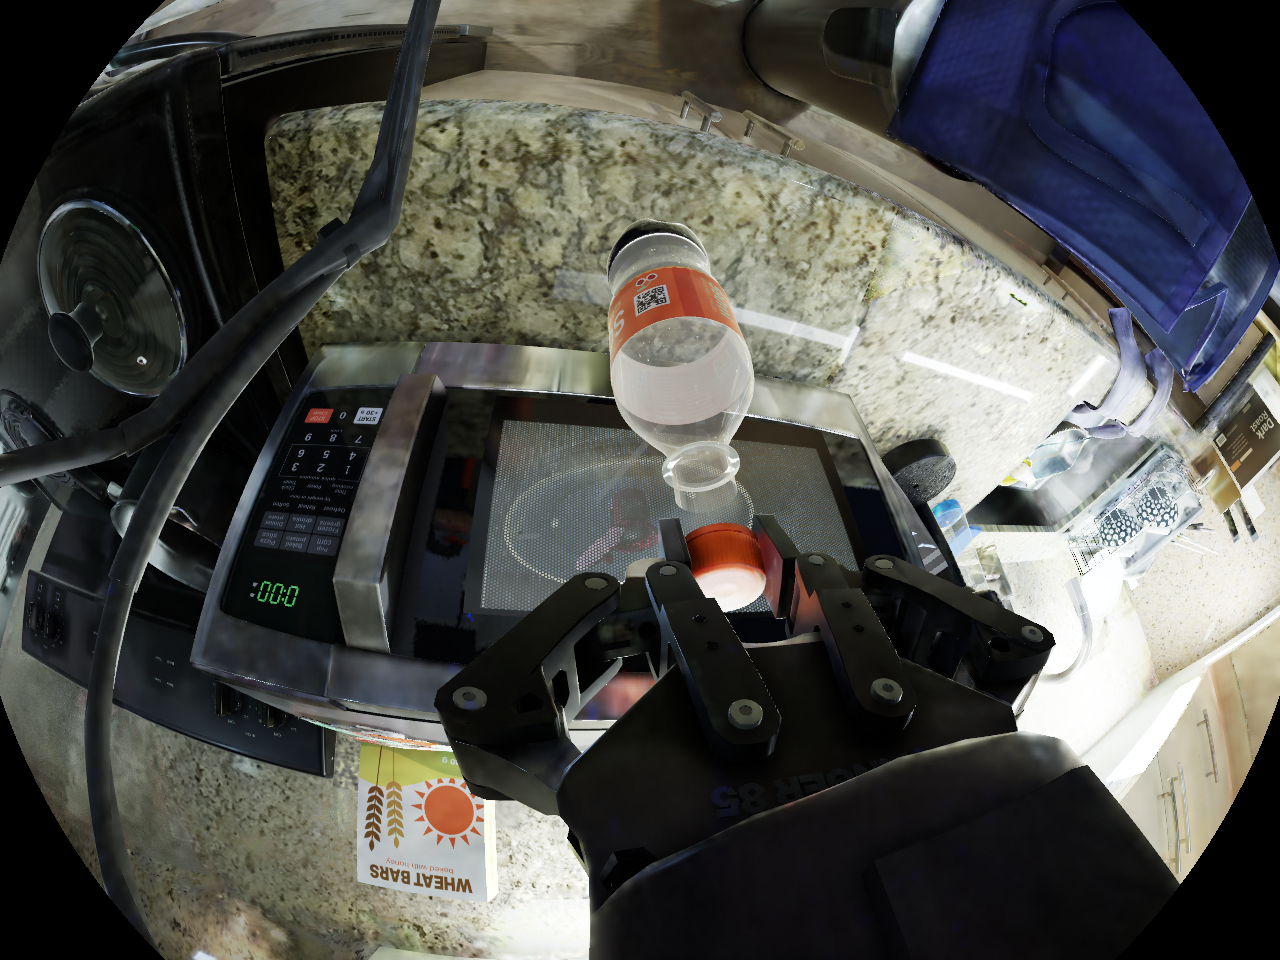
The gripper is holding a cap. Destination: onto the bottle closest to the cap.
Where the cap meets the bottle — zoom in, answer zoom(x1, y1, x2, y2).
zoom(560, 320, 820, 580)
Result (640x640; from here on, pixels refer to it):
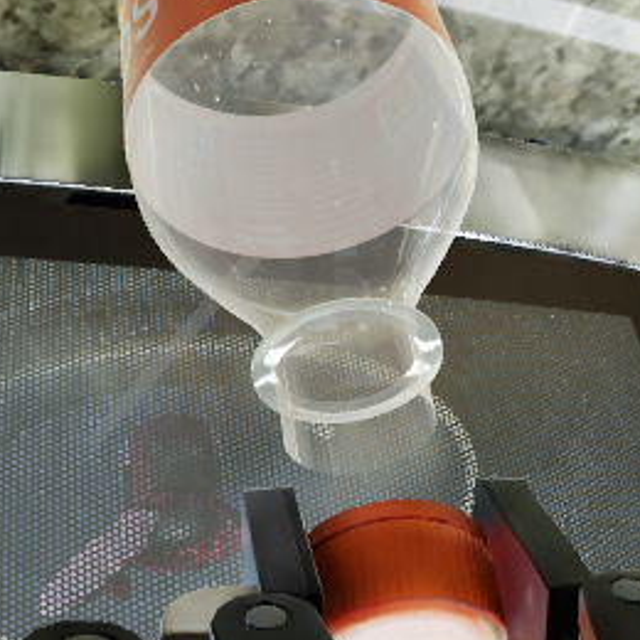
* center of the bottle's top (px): (348, 369)
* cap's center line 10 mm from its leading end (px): (398, 625)
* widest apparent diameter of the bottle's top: 194 px
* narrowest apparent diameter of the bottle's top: 116 px
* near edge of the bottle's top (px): (336, 307)
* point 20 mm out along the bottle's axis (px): (367, 467)
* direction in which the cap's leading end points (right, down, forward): [-0.01, -0.67, 0.74]
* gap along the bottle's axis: 43.1 mm
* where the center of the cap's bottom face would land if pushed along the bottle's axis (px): (344, 334)

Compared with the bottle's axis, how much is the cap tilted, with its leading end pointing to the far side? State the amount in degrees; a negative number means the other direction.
+12

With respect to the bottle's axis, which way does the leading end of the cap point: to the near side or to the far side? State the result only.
far side

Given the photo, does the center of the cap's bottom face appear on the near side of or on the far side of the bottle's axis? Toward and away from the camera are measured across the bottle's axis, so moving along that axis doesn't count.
near side
